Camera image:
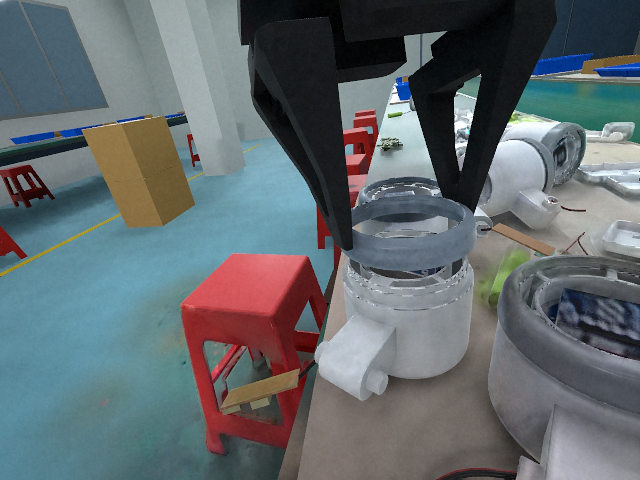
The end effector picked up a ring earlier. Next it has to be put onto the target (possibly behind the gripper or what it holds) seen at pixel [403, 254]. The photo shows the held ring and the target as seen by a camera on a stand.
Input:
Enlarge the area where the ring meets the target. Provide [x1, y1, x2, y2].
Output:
[300, 120, 520, 340]
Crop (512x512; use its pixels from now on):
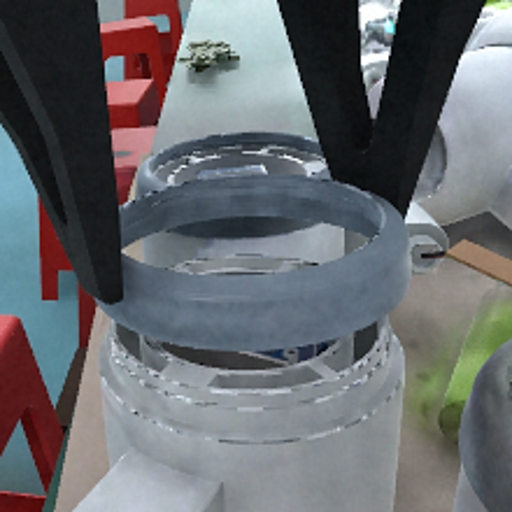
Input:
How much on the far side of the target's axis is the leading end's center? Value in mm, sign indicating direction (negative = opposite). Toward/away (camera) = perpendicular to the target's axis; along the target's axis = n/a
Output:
7
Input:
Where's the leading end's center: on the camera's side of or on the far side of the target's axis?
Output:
Far side
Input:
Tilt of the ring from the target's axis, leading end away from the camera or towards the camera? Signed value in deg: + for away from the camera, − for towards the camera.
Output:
-1
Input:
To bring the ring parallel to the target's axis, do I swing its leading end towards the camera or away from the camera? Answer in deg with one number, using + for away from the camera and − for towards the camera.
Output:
1
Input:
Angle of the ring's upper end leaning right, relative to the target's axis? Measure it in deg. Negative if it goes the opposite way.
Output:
-1
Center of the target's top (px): (241, 312)
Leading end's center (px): (241, 271)
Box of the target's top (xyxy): [110, 253, 390, 392]
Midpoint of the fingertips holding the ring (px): (246, 259)
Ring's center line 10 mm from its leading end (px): (239, 224)
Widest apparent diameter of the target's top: 280 px
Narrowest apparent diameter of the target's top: 139 px
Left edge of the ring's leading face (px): (93, 275)
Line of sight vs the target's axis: 59 degrees
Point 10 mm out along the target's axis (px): (241, 266)
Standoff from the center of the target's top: 5 mm
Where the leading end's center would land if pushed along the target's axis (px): (241, 294)
